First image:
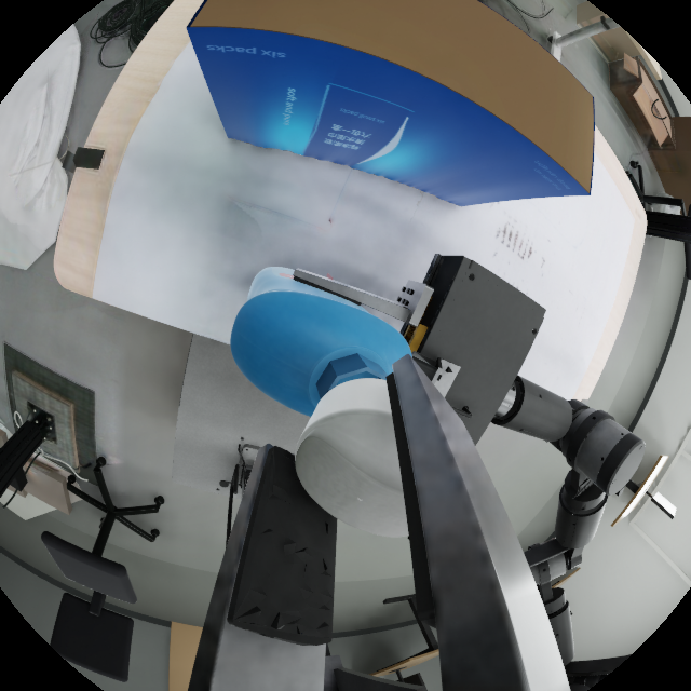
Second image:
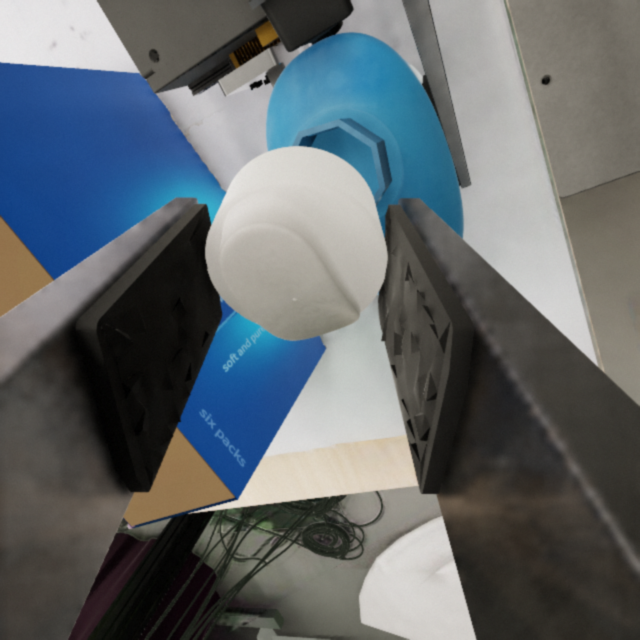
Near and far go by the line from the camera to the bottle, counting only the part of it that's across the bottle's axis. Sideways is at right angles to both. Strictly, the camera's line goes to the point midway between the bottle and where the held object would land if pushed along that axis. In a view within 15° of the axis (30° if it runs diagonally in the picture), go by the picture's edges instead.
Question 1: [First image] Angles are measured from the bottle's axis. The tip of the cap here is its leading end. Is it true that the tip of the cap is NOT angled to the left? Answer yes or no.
yes

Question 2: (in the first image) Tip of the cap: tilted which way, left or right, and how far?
19.3° to the right

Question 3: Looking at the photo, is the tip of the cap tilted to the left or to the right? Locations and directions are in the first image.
To the right.

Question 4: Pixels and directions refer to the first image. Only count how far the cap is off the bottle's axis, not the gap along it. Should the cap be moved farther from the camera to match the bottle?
Yes

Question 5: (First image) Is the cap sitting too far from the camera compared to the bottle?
No

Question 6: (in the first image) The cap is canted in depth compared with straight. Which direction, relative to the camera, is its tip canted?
Away from the camera

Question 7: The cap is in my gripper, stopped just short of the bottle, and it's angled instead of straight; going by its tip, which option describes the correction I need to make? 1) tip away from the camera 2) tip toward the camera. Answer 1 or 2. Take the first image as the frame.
2

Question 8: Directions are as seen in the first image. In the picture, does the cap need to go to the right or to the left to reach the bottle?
It needs to go to the right.

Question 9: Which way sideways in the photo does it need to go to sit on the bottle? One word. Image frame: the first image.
right
